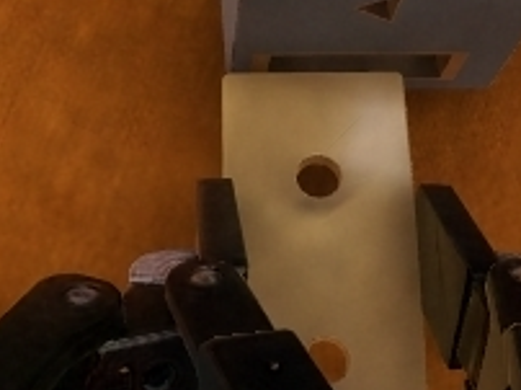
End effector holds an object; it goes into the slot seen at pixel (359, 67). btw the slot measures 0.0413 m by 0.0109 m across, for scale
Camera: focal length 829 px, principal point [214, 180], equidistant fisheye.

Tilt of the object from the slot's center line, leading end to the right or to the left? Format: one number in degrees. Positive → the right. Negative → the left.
3
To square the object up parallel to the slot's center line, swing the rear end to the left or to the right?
right
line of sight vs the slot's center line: 62°
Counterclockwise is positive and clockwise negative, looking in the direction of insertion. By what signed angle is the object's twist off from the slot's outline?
+5°
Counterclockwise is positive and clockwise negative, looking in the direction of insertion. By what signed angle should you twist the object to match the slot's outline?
-5°
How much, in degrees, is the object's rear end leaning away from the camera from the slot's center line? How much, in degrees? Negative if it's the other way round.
1
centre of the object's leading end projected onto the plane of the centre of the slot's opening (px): [311, 75]
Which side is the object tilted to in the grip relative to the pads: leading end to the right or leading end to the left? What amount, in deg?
0°
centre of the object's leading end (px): [311, 81]
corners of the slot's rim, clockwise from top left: [270, 55], [453, 54], [439, 78], [265, 80]
